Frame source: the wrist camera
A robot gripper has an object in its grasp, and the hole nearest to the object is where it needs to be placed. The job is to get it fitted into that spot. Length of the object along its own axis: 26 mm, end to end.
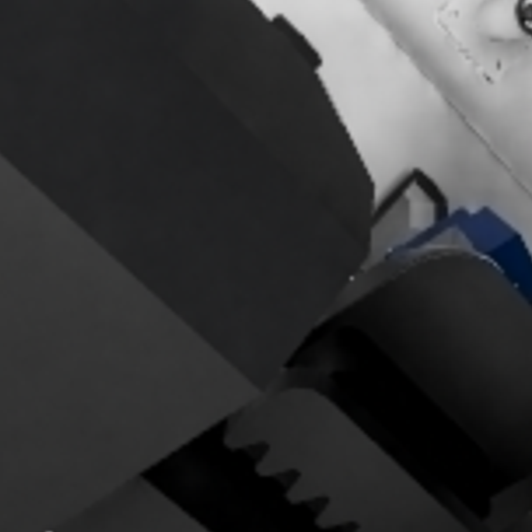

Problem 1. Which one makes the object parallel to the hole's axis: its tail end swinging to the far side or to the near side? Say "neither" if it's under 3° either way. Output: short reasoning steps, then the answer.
Leading end at [433, 249]
10 mm back along its center line: [450, 267]
If it were straight, that would be at [460, 254]
The difference has a component of 6.3 px to the near side
At about 5.18 px/mm, that's 6.3 / 5.18 = 1.2 mm
Its tail end leans asin(1.2 / 10) = 7° that way, so its leading end points to the far side
Answer: far side
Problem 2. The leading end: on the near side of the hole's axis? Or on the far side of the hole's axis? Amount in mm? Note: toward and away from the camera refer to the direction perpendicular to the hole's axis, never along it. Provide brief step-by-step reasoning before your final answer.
Leading end at [433, 249], hole at [400, 236]
Gap along the axis ≈ 6.1 mm
Pushed straight in, it lands at [418, 246]
Its miss has a component of 19.8 px to the far side
Scale that way ≈ 4.98 px/mm
Offset = 19.8 / 4.98 = 4.0 mm
Answer: far side, 4.0 mm
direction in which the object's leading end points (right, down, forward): [-0.33, -0.30, 0.90]
